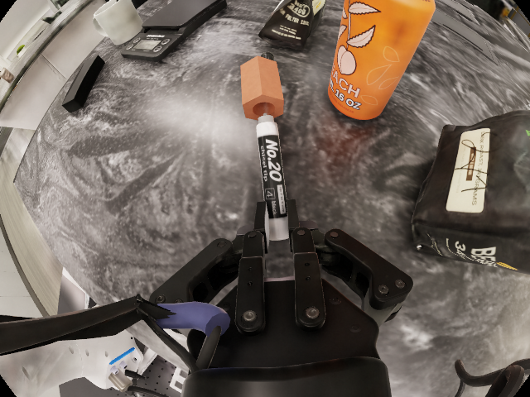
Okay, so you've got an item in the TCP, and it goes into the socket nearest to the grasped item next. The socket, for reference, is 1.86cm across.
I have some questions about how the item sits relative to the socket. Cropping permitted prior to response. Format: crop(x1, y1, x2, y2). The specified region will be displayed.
crop(200, 90, 300, 190)
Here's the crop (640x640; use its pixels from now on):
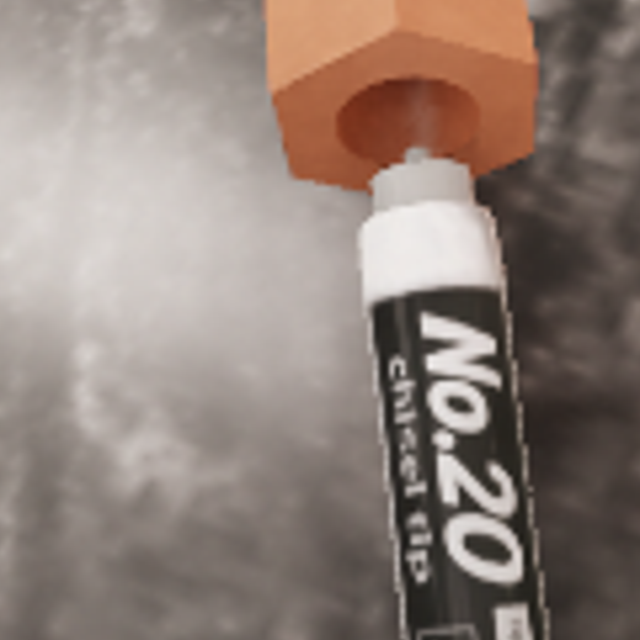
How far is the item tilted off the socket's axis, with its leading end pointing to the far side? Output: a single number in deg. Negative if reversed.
-18
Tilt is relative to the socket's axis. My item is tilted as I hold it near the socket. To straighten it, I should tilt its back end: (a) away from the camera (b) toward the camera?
b
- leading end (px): (416, 146)
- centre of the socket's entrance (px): (408, 122)
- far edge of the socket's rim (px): (413, 164)
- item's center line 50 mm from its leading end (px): (463, 528)
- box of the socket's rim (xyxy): [335, 76, 480, 164]
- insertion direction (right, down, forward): [-0.09, -0.96, 0.26]
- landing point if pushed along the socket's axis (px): (414, 125)
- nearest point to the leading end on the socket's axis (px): (410, 143)
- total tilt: 18°
